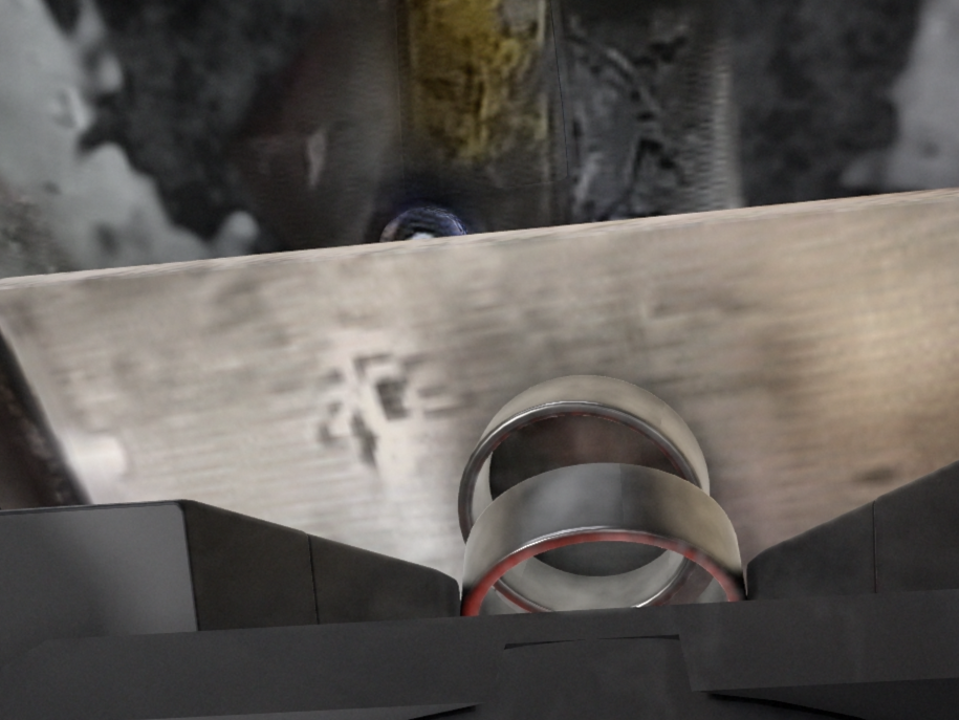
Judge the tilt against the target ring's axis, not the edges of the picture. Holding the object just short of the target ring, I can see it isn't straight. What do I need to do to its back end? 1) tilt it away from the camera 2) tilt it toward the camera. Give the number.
2

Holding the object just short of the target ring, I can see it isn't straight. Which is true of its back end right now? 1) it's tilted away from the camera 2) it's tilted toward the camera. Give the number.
1

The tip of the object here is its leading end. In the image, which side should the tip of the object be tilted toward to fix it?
Right

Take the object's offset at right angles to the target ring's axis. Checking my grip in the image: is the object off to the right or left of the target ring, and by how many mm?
Right, 4.5 mm

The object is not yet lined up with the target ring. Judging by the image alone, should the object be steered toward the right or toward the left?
Toward the left

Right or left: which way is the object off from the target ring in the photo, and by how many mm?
Right, 4.5 mm
